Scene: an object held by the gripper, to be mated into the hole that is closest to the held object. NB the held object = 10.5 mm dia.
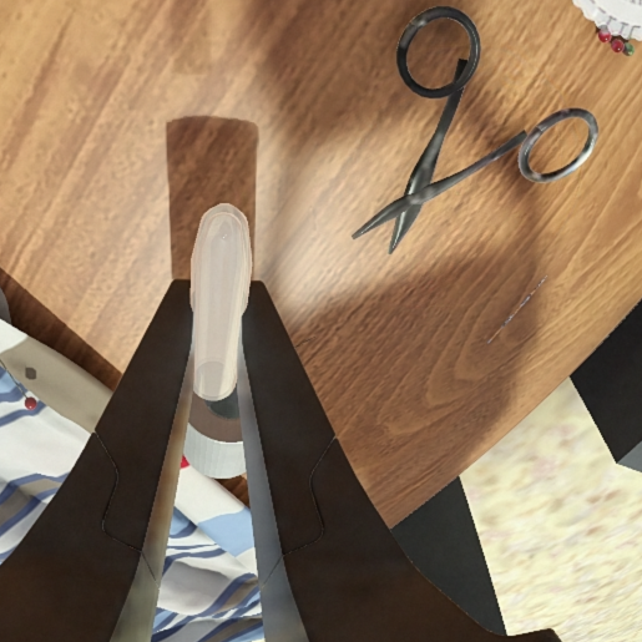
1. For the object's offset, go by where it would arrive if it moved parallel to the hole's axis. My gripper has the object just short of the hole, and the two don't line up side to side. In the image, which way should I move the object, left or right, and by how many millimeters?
Right, 5 mm
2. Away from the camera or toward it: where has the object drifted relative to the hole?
Toward it
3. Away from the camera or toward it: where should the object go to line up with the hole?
Away from it
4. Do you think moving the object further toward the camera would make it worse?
Yes
